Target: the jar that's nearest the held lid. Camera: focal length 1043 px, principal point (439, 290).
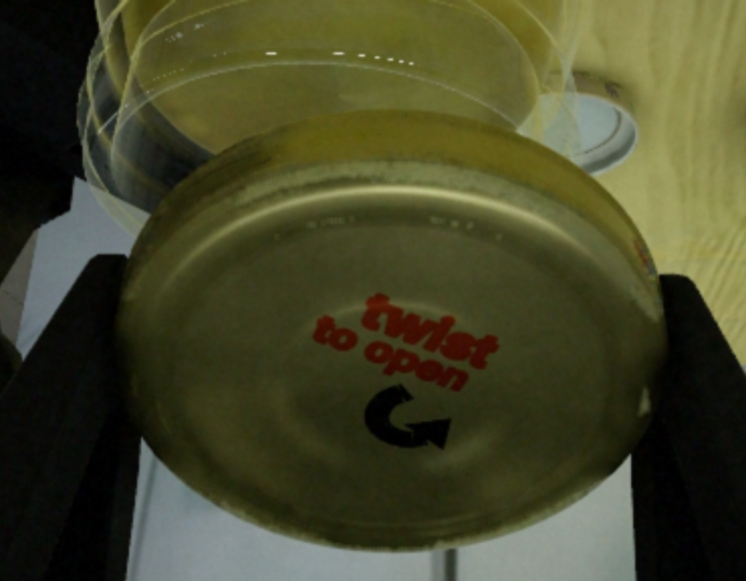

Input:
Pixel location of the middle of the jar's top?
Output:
(331, 201)
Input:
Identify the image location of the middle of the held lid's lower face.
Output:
(393, 337)
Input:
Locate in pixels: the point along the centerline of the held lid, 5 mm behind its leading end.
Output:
(393, 371)
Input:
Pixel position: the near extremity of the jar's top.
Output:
(329, 47)
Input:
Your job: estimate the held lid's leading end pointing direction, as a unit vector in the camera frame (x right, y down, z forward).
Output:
[-0.01, -0.65, 0.76]
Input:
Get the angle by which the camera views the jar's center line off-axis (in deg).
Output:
60 degrees
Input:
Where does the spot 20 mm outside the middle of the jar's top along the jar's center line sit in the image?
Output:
(321, 381)
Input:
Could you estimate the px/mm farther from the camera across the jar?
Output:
4.8
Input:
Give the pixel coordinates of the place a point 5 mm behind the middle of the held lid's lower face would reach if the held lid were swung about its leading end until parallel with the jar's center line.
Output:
(392, 382)
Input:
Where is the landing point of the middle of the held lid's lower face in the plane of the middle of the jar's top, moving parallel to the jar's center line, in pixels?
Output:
(397, 233)
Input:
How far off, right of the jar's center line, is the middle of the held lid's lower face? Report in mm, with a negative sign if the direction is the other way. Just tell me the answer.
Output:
+7
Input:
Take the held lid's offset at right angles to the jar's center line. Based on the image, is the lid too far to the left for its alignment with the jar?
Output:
No
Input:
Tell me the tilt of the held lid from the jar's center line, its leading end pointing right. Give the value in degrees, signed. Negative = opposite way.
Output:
+1
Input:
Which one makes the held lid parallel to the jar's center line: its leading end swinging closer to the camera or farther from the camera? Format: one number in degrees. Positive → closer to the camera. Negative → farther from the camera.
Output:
+25
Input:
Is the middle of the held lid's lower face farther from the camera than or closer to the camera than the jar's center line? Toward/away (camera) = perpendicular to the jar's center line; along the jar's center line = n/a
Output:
farther
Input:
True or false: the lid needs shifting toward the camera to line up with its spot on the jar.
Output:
True
